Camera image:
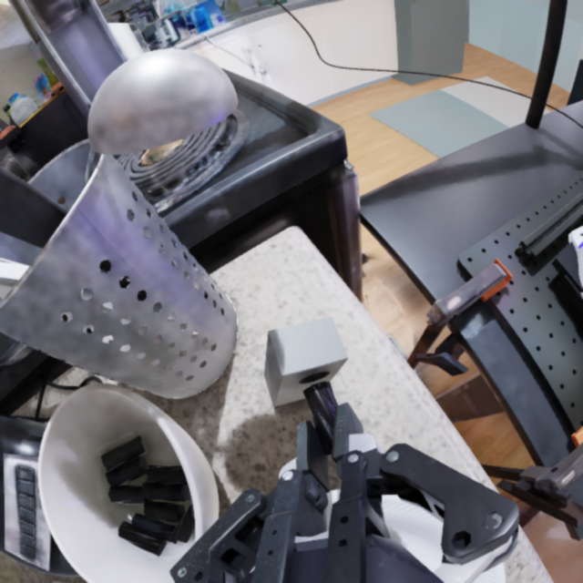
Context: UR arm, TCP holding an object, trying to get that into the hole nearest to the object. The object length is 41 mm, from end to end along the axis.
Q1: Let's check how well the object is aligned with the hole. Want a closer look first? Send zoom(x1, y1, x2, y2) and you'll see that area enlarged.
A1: zoom(250, 360, 360, 470)
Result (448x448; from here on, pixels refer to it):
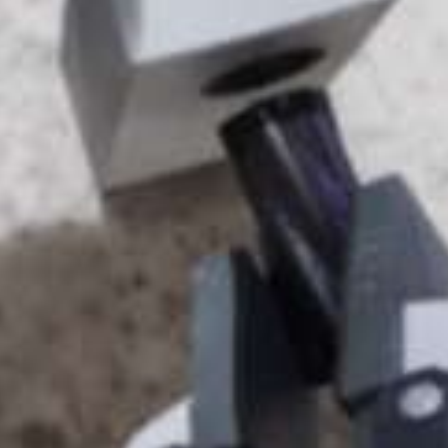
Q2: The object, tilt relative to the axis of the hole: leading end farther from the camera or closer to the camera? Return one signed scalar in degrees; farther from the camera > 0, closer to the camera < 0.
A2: 0.0
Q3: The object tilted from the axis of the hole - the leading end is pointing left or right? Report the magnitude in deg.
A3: 0.1° right
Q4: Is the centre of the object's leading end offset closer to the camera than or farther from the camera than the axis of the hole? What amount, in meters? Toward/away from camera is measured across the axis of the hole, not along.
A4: Hard to tell from this view: probably between 0.0000 m and 0.0100 m farther. I'd look again from closer, or from another side.
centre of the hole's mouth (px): (263, 73)
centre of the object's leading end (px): (270, 105)
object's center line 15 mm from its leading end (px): (305, 203)
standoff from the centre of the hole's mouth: 0.0043 m
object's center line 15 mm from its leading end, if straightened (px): (305, 203)
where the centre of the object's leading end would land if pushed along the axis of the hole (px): (260, 77)
